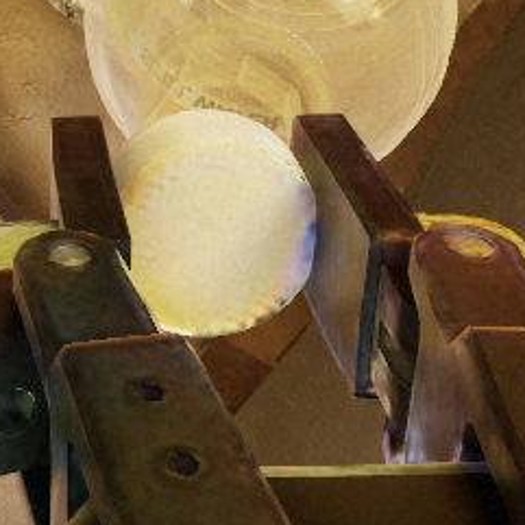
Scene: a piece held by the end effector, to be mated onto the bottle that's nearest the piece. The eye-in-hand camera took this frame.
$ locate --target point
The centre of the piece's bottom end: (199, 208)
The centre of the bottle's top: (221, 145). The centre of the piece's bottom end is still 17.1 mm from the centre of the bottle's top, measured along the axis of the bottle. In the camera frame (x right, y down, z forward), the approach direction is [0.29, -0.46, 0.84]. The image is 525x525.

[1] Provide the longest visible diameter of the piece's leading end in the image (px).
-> 215 px

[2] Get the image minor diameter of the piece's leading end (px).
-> 191 px

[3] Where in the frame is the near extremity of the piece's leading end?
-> (224, 109)

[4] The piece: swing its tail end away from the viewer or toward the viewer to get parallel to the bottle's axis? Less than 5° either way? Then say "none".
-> away

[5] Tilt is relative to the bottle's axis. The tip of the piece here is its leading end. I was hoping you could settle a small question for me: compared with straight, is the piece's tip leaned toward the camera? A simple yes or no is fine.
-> No

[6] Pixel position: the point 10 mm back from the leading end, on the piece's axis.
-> (212, 241)

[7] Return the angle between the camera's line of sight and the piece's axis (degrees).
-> 27°

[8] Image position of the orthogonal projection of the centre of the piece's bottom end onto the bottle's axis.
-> (200, 207)

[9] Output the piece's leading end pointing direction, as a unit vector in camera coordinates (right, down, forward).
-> [-0.04, -0.34, 0.94]

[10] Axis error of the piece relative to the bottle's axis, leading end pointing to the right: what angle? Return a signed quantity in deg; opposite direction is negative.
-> -17

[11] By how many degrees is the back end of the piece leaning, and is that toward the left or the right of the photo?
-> 17°, toward the right.

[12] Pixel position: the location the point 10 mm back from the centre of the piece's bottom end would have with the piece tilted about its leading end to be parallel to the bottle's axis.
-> (185, 250)

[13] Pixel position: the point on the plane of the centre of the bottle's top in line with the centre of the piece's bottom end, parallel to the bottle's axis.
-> (219, 145)
